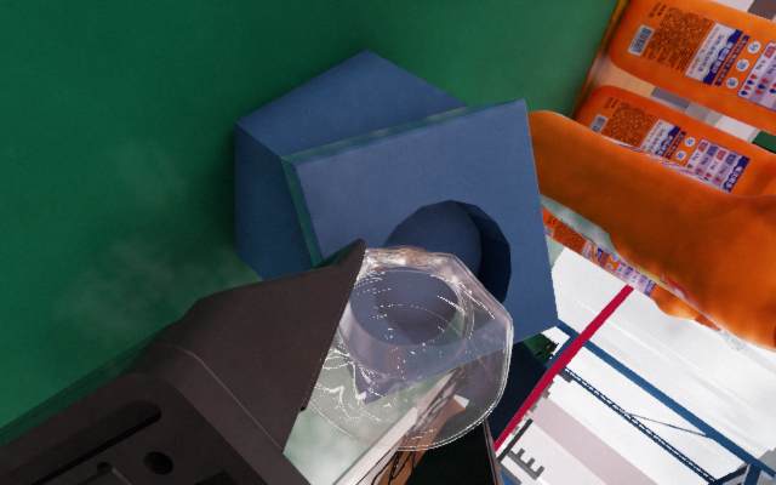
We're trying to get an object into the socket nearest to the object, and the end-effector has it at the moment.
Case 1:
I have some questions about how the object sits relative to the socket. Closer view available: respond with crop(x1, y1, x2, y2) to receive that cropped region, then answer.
crop(170, 35, 620, 485)
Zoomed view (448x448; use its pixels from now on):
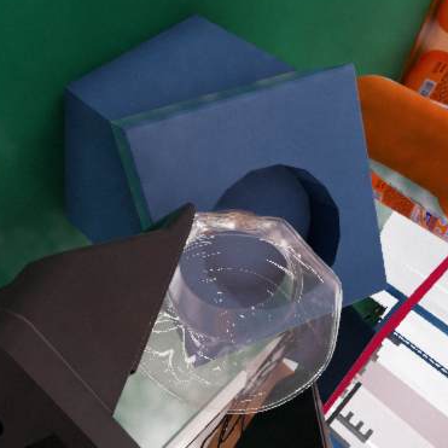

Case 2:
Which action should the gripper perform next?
Swing the object's back end 20° right and 8° up in the image, pivoting on its leading end. Shift the object 20.2 mm right and 4.2 mm up in the image. Then push it straight in.

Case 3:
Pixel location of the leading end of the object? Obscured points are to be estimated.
(232, 262)

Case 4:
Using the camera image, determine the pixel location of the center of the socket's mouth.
(274, 239)

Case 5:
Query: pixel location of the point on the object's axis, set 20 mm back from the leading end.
(231, 290)

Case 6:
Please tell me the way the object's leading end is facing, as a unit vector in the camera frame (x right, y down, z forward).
[0.05, -0.35, 0.94]

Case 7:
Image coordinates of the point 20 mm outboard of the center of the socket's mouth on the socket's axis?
(297, 255)

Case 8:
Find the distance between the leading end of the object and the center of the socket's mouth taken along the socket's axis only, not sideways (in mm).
8.5 mm

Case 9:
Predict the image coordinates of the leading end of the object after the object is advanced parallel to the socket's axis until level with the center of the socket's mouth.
(225, 255)

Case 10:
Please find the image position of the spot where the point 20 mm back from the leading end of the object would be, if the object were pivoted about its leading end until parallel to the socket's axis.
(252, 282)
